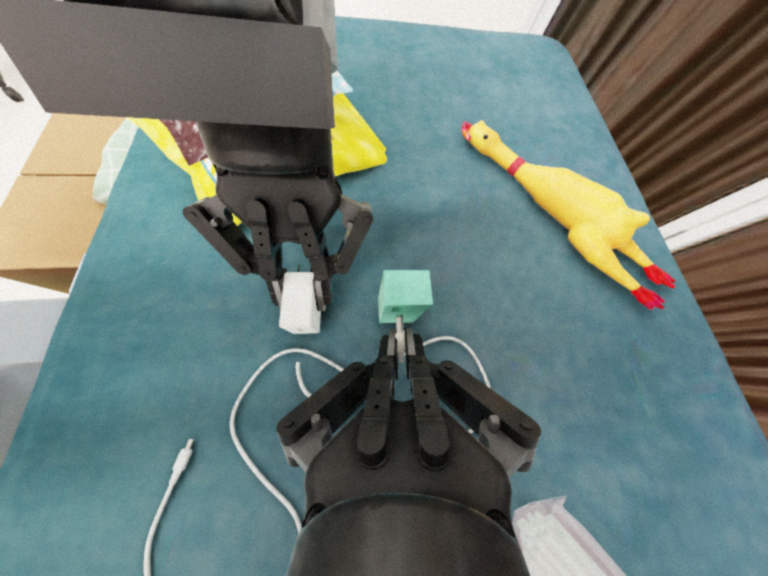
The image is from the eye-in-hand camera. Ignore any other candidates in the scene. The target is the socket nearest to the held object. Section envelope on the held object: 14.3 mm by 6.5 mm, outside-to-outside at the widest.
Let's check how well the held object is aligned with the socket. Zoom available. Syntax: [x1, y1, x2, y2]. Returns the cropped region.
[340, 290, 440, 390]
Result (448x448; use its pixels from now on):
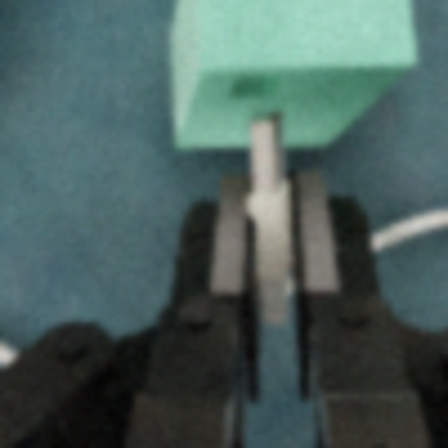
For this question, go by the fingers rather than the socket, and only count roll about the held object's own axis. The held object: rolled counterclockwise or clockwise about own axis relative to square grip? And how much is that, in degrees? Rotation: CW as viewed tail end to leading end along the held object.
counterclockwise, 7°
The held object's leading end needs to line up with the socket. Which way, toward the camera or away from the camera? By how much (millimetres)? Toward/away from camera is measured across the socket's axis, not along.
Unclear from this view: somewhere between 3.0 mm toward and 12.0 mm away. I'd look again from closer, or from another side.
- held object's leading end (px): [266, 117]
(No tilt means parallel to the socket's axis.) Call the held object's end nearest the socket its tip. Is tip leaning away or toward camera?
toward
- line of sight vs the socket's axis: 77°
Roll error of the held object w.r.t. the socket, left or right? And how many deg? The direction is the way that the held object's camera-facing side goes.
left, 17°
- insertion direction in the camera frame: [-0.04, -0.95, 0.32]
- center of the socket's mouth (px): [255, 87]
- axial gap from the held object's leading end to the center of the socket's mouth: 6.2 mm
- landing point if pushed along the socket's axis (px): [264, 84]
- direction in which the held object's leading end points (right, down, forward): [-0.04, -1.00, -0.03]
